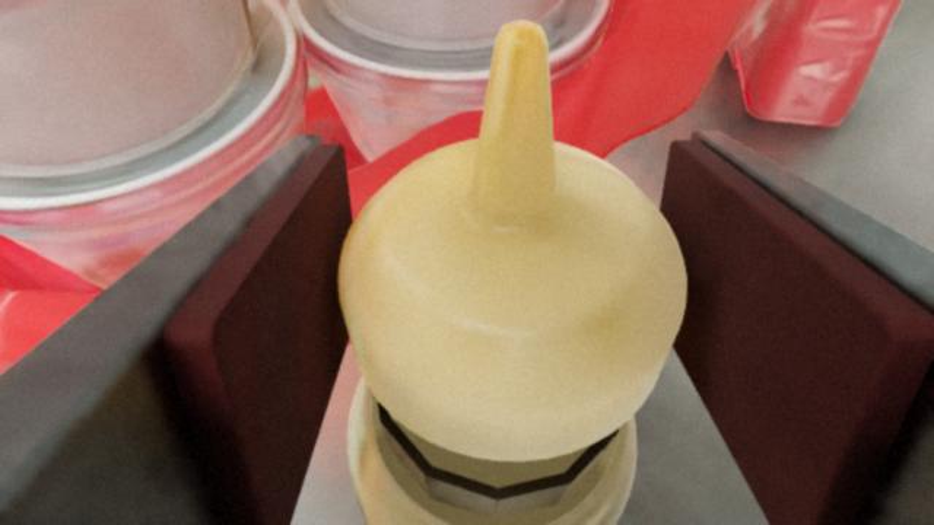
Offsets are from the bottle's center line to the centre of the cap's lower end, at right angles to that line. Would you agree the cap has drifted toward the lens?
No

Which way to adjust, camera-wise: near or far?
Near.

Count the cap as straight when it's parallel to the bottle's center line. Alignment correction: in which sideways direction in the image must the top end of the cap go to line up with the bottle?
Right

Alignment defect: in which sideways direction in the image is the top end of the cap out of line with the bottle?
Left

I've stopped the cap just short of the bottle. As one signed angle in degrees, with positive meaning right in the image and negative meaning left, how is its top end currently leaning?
-2°

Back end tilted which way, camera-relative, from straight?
Away from the camera.

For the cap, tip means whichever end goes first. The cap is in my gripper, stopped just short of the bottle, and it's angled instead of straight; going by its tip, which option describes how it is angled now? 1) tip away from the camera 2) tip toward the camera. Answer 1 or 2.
2

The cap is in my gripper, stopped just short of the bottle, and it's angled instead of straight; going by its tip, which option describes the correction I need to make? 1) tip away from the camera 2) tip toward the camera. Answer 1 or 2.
1
